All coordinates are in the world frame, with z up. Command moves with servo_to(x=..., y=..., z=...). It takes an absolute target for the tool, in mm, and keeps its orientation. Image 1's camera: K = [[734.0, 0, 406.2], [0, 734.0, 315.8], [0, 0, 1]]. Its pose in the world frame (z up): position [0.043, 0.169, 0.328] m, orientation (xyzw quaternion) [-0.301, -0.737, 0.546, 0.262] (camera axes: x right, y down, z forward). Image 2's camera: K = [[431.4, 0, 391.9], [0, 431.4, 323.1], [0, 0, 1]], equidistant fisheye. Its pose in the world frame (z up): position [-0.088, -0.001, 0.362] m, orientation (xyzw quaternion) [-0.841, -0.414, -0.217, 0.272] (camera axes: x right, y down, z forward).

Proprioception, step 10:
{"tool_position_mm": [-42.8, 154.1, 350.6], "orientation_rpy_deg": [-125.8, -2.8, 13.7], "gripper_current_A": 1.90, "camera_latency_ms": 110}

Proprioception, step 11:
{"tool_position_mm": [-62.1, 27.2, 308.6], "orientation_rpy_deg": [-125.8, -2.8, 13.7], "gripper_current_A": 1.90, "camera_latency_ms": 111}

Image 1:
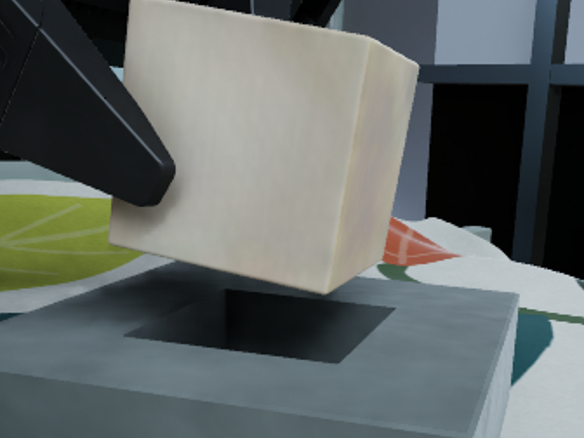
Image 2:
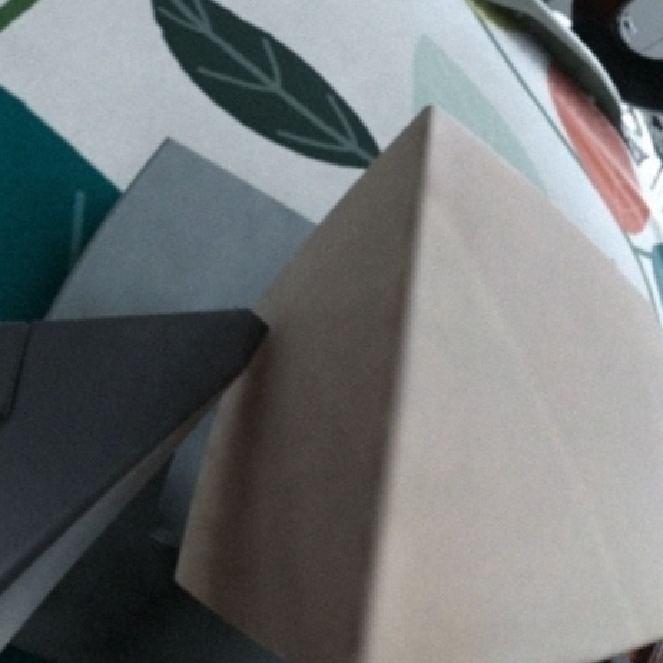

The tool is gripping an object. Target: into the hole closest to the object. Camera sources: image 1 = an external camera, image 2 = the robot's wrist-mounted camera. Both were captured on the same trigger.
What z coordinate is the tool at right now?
308.6
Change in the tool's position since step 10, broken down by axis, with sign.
[-19.3, -126.9, -42.0]
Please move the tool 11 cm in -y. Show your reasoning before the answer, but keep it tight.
Now at [-62.1, 27.2, 308.6]
Move by [0.0, -110.0, 0.0]
x: -62.1 + 0.0 = -62.1
y: 27.2 - 110.0 = -82.8
z: 308.6 + 0.0 = 308.6
Answer: servo_to(x=-62.1, y=-82.8, z=308.6)
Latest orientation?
[-125.8, -2.8, 13.7]
